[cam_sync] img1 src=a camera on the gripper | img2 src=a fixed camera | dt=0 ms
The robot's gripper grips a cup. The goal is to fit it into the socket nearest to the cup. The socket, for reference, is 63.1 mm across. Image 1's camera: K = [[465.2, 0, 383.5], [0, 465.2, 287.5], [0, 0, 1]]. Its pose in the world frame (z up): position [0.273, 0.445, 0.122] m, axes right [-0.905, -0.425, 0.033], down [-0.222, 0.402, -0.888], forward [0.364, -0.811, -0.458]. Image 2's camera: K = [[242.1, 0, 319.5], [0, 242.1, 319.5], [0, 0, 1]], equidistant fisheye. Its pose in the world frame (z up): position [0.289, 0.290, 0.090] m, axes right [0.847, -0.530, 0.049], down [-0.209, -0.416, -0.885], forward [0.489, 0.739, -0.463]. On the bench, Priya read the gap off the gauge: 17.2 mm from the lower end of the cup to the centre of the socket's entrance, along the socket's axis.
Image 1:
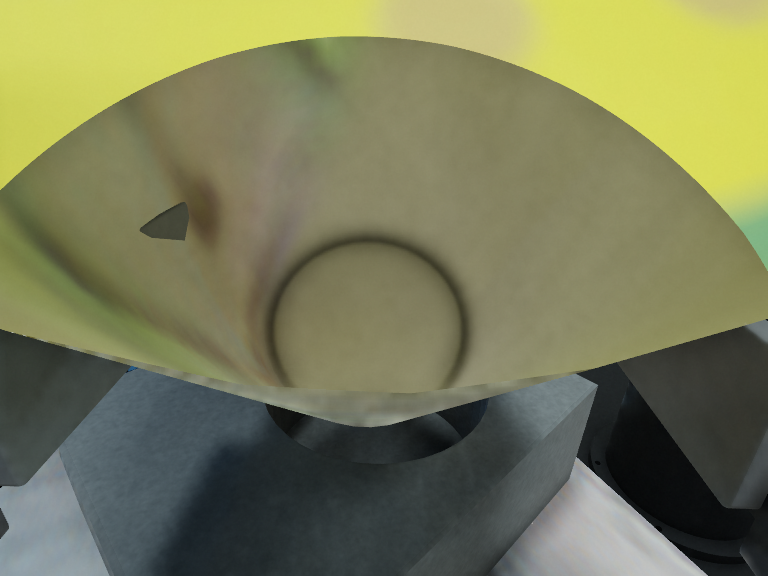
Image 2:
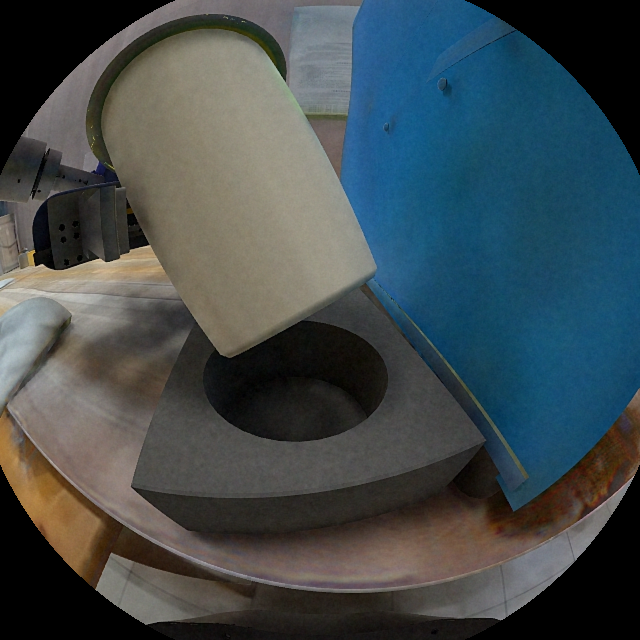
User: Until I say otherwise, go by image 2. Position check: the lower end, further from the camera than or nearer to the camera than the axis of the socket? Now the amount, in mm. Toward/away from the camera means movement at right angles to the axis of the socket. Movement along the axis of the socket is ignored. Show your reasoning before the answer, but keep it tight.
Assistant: Image 2: lower end at (301, 315), socket at (295, 363)
Image 1: lower end at (367, 323), socket at (376, 375)
Let g be the gap along the axis, d the offset away from image 2's camera, and s the offset to the right in image 2
s ≈ 1.9 mm
In image 2 it looks 14.8 mm out along the axis: 0.79 g + 0.62 d - 0.01 s = 14.8
In image 1 it looks 13.7 mm out along the axis: 0.79 g - 0.38 d + 0.49 s = 13.7
Solving: g = 17.1 mm, d = 2.0 mm
Final answer: 2.0 mm further
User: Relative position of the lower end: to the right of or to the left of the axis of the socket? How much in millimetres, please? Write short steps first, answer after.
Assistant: Lower end at (301, 315), socket at (295, 363)
Gap along the axis ≈ 17.2 mm
Pushed straight in, it lands at (300, 359)
Its miss has a component of 5.6 px to the right
Scale that way ≈ 2.9 px/mm
Offset = 5.6 / 2.9 = 1.9 mm
Final answer: 1.9 mm right
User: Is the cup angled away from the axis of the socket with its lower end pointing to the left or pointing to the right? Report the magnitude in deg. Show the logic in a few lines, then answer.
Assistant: Lower end at (301, 315)
50 mm back along its center line: (232, 188)
If it were straight, that would be at (307, 146)
The difference has a component of 81.4 px to the left
At about 3.28 px/mm, that's 81.4 / 3.28 = 24.8 mm
Its rear end leans asin(24.8 / 50) = 30° that way, so its lower end points to the right
Final answer: 30° right
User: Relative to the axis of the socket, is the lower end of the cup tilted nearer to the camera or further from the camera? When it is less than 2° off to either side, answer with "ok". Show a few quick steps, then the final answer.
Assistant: If it were straight, the cup would be seen about 63° from end-on
It's seen about 88° from end-on
Its rear end leans 88 - 63 = 25° further from the camera, so its lower end points nearer to the camera
Final answer: Nearer
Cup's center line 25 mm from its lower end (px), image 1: (368, 283)
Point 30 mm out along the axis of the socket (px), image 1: (379, 281)
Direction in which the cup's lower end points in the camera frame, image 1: [-0.04, 0.42, 0.91]
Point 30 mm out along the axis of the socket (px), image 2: (295, 278)
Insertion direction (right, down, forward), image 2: [-0.05, 0.89, 0.46]
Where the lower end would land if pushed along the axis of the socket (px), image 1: (366, 374)
